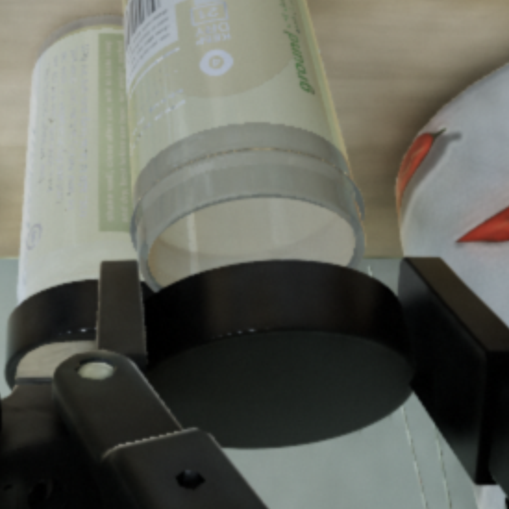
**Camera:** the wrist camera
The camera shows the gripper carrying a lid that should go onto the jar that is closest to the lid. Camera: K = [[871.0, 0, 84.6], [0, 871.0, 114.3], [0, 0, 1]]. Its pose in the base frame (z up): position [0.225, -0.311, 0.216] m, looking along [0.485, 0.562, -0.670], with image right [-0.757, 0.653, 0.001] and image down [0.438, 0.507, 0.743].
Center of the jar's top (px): (250, 260)
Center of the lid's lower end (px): (260, 332)
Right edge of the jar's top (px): (368, 246)
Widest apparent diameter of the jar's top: 232 px
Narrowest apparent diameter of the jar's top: 123 px
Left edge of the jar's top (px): (138, 273)
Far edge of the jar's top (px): (259, 316)
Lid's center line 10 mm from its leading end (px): (268, 382)
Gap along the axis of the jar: 18.3 mm
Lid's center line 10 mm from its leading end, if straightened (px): (268, 381)

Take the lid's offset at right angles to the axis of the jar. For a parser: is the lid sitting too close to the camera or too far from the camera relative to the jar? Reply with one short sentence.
It is too close to the camera.

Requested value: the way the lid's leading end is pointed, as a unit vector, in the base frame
[0.00, -0.01, -1.00]

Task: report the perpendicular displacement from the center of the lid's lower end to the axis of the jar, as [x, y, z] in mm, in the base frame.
[1.7, 3.4, 0.0]

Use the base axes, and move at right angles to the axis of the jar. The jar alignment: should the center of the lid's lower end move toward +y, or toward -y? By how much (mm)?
3.4 mm +y

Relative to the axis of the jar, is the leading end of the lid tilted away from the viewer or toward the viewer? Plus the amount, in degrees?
1° toward

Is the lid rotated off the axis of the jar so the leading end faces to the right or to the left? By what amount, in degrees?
0°

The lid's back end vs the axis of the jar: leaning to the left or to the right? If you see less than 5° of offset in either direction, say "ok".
ok
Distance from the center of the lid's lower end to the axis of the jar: 3.8 mm
